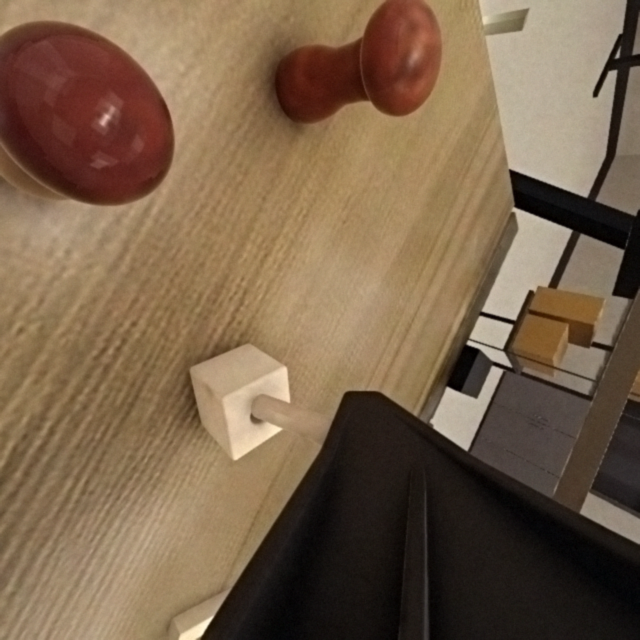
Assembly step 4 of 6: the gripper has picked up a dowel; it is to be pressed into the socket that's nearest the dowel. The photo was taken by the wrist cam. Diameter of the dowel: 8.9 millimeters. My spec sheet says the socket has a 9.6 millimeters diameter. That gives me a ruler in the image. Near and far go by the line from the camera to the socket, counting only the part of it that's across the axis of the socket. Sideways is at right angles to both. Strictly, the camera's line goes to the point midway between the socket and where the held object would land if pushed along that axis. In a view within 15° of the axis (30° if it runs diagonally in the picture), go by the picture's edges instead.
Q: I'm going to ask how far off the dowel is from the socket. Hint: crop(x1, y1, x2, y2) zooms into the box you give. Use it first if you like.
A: crop(200, 370, 340, 510)
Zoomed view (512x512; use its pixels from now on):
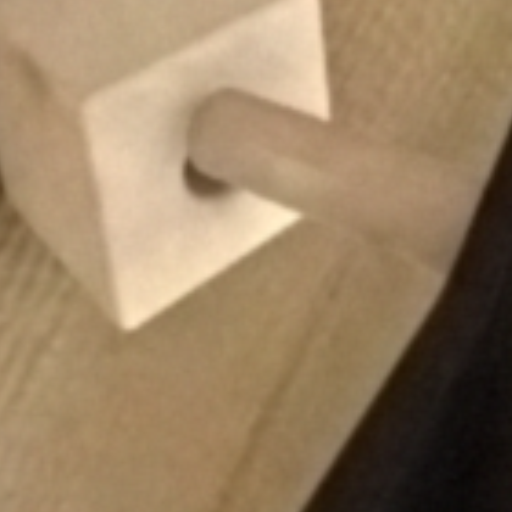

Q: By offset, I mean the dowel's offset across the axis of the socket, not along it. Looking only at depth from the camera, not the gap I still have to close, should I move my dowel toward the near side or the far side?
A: Toward the far side.

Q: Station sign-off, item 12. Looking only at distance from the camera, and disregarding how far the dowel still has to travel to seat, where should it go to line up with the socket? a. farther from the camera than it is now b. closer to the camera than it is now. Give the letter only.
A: a

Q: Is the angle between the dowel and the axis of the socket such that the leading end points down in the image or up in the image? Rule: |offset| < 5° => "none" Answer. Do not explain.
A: down

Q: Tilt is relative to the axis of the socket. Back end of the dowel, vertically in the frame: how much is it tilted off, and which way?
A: 13°, up
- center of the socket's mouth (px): (228, 158)
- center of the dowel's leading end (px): (218, 129)
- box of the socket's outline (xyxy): [186, 114, 267, 203]
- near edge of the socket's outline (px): (202, 137)
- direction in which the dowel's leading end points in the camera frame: [-0.79, -0.10, 0.60]
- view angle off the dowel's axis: 47°
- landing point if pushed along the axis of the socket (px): (210, 123)
